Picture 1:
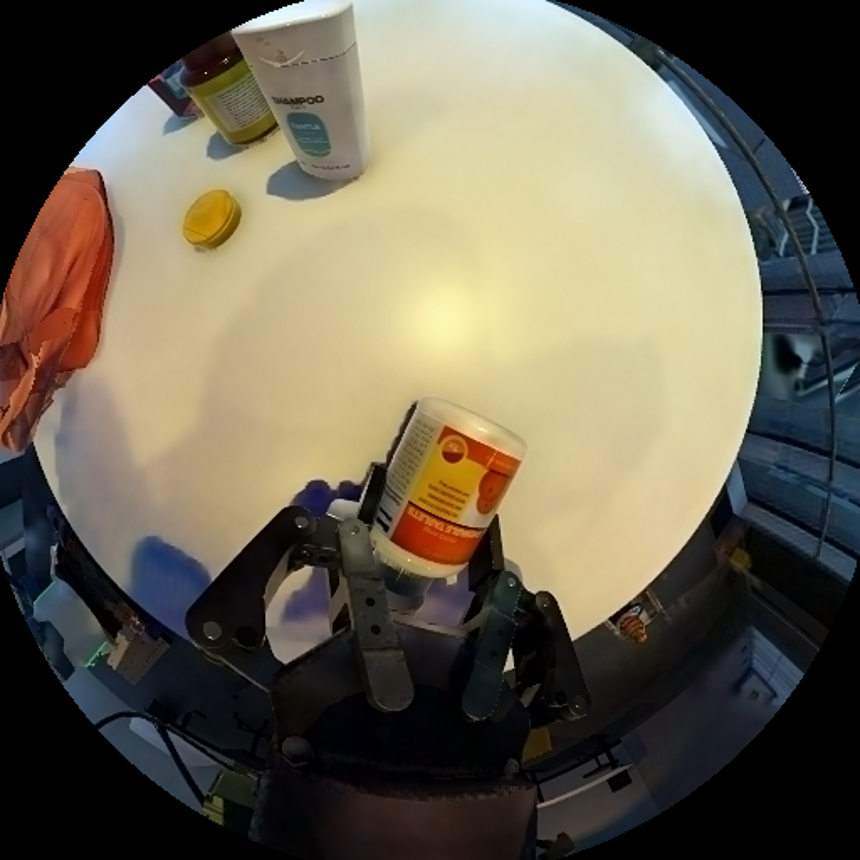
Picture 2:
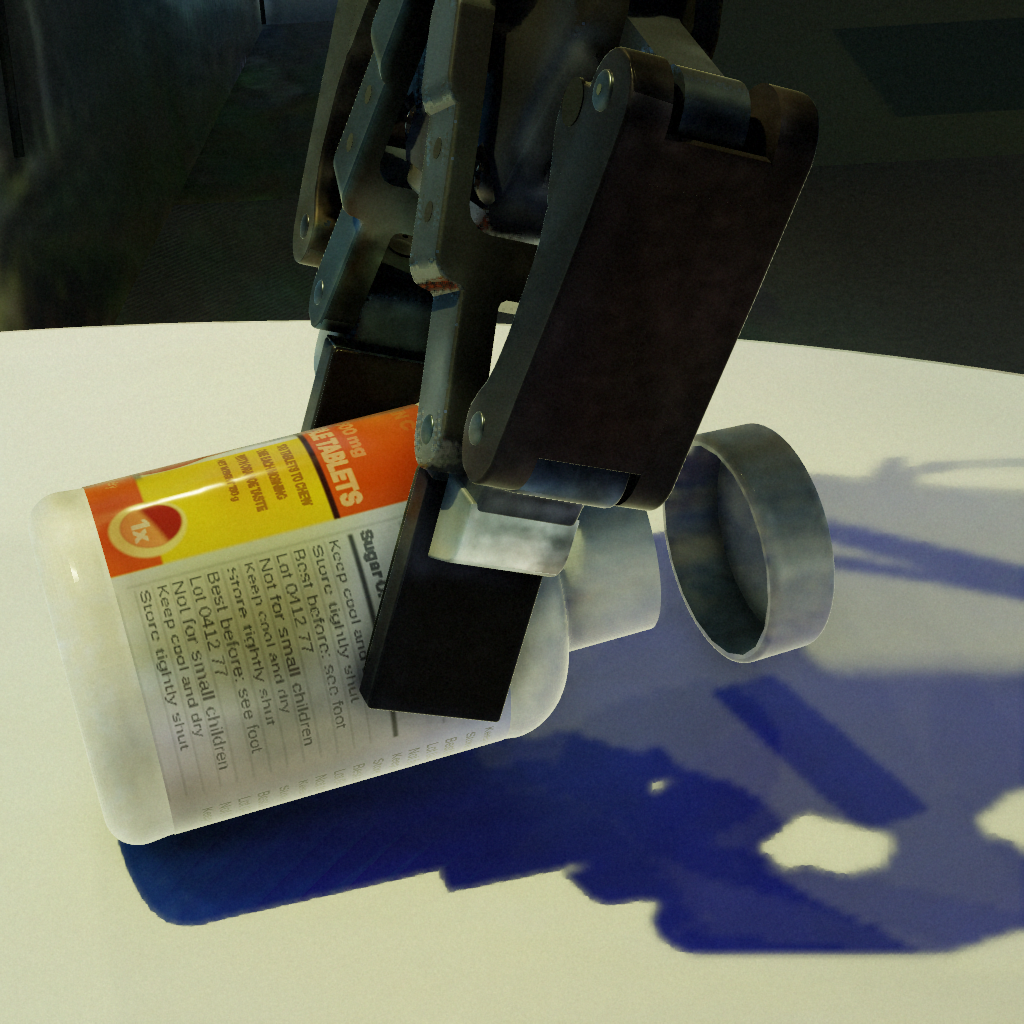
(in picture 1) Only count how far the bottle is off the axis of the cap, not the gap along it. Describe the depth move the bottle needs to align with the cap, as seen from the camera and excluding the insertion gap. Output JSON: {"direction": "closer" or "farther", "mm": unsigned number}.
{"direction": "farther", "mm": 9.7}
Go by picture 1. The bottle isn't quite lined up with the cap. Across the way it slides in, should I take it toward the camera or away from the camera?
away
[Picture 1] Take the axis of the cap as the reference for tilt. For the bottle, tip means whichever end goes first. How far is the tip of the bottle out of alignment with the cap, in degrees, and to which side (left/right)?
5.2 degrees, left
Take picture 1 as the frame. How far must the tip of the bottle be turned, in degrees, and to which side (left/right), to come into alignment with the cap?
5.2 degrees, right
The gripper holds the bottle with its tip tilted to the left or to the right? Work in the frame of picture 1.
The tip is tilted to the left.
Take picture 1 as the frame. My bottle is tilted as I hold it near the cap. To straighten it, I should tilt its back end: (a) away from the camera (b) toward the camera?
b
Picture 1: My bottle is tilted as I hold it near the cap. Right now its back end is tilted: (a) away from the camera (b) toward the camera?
a
